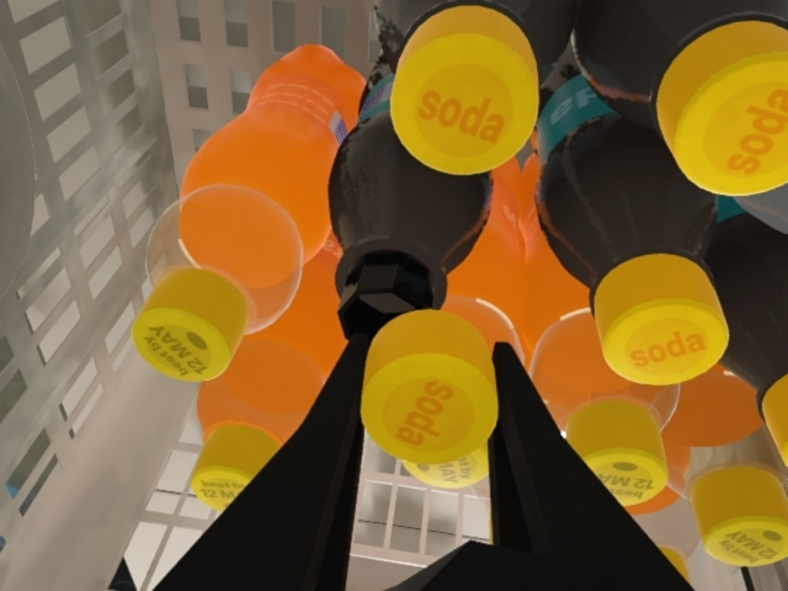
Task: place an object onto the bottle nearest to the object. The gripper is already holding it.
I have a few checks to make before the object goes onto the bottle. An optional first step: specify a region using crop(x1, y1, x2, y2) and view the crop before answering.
crop(220, 200, 590, 570)
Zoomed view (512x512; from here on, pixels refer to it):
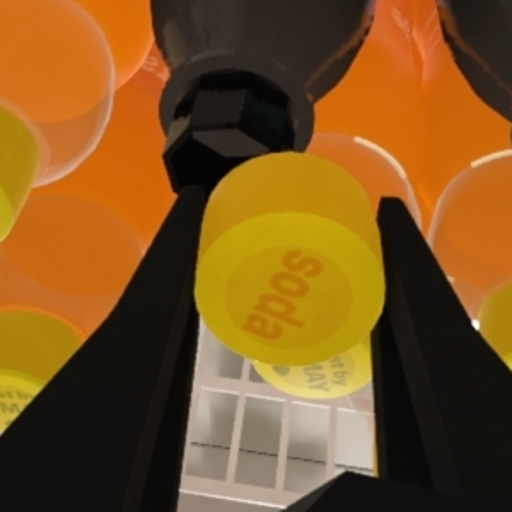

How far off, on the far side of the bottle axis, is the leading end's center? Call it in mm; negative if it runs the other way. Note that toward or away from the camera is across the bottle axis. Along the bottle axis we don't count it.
-4.1

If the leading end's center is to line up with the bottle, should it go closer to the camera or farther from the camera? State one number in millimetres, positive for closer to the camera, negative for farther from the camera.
-4.1

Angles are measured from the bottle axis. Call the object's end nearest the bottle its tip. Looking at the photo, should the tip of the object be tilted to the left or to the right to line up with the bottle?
To the right.

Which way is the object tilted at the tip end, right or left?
Left

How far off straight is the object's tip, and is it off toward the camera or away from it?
13°, away from the camera

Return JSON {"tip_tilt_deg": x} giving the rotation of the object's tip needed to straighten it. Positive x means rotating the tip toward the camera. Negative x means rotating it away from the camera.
{"tip_tilt_deg": 13}
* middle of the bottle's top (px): (225, 171)
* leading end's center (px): (288, 227)
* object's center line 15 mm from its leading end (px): (289, 282)
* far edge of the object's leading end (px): (276, 295)
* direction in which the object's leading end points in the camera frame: [0.04, -0.45, 0.89]
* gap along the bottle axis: 15.2 mm
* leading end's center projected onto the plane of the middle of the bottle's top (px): (296, 165)
